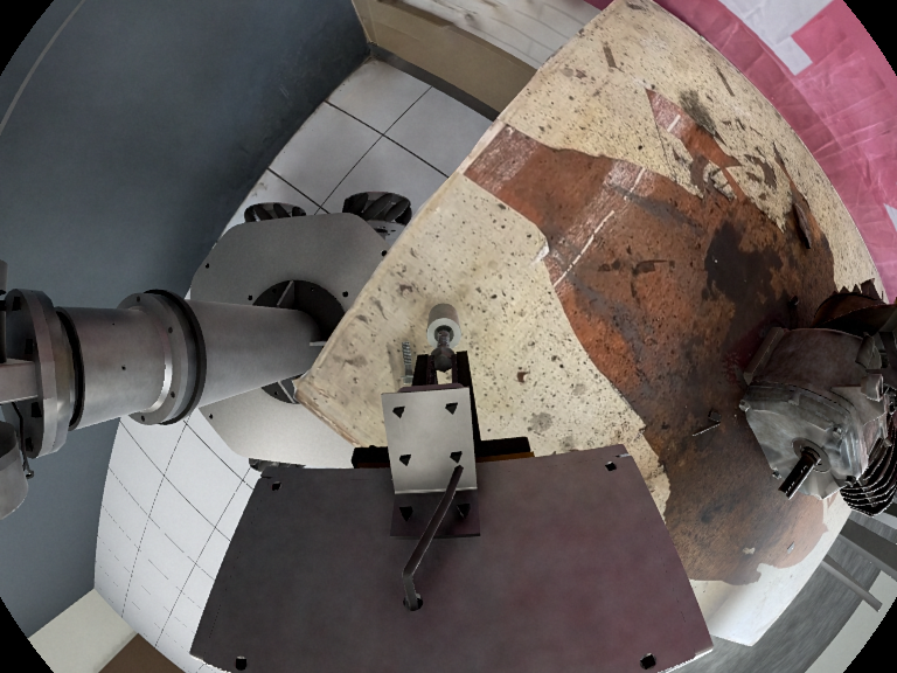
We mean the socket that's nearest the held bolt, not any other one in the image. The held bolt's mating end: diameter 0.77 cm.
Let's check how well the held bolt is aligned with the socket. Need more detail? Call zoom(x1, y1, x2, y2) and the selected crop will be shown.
zoom(390, 280, 510, 400)
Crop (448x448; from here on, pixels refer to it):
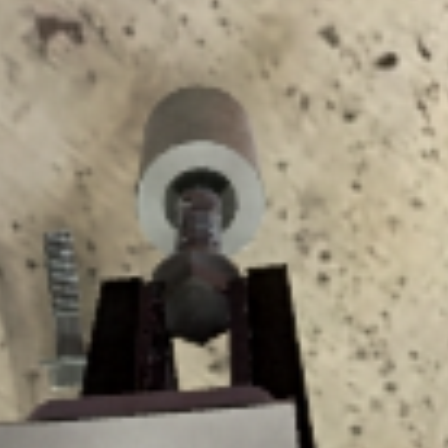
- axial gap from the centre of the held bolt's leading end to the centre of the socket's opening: 3 mm
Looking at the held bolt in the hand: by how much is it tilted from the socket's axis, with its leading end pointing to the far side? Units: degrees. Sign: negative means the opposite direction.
-8
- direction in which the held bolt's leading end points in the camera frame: [0.00, -0.45, 0.90]
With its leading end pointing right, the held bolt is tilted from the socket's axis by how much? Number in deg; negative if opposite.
1
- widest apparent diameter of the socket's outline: 75 px
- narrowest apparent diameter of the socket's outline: 72 px
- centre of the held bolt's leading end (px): (199, 206)
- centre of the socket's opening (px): (200, 203)
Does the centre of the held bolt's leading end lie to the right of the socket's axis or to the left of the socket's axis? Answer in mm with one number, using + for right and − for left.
0
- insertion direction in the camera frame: [-0.02, -0.32, 0.95]
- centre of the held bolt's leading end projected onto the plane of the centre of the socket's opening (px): (199, 202)
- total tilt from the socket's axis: 8°
